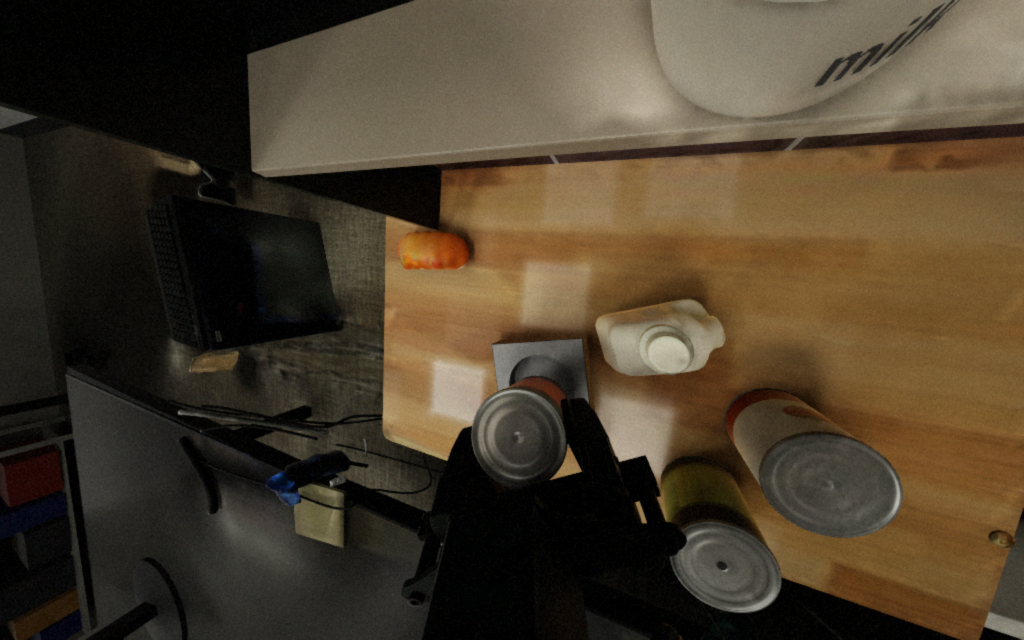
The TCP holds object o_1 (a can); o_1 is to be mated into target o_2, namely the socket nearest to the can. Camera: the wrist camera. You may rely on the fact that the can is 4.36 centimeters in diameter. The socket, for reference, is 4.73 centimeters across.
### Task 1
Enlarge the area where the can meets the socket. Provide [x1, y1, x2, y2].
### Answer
[460, 320, 650, 510]
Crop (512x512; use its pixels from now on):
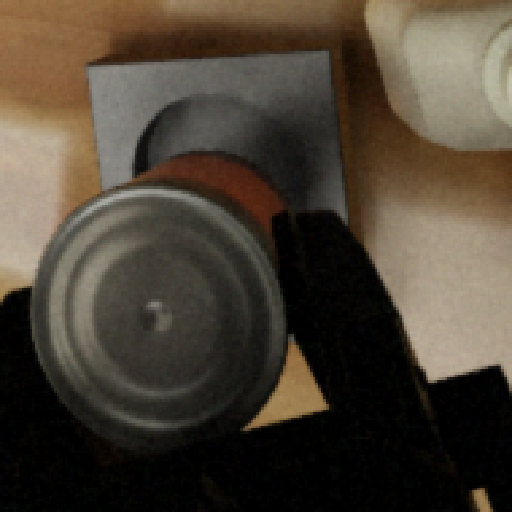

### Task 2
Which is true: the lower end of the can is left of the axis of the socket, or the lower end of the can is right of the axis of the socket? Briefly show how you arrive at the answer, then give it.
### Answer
Leading end at (209, 242), socket at (216, 183)
Gap along the axis ≈ 19.9 mm
Pushed straight in, it lands at (232, 214)
Its miss has a component of 15.8 px right
Scale that way ≈ 3.77 px/mm
Offset = 15.8 / 3.77 = 4.2 mm
Answer: right

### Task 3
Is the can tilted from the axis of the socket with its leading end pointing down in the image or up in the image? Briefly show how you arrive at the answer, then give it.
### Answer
Leading end at (209, 242)
50 mm back along its center line: (167, 299)
If it were straight, that would be at (125, 346)
The difference has a component of 50.6 px up in the image
At about 5.35 px/mm, that's 50.6 / 5.35 = 9.5 mm
Its back end leans asin(9.5 / 50) = 11° that way, so its leading end points down in the image
Answer: down

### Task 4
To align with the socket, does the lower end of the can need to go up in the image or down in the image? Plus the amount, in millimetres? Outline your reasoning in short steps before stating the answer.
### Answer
Leading end at (209, 242), socket at (216, 183)
Gap along the axis ≈ 19.9 mm
Pushed straight in, it lands at (232, 214)
Its miss has a component of 28.5 px down in the image
Scale that way ≈ 3.75 px/mm
Offset = 28.5 / 3.75 = 7.6 mm
Answer: up, 7.6 mm

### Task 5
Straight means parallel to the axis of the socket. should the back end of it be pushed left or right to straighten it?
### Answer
left

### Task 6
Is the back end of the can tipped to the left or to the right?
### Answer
right
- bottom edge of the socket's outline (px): (216, 271)
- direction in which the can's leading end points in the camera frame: [0.23, 0.09, 0.97]
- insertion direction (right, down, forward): [0.38, -0.10, 0.92]
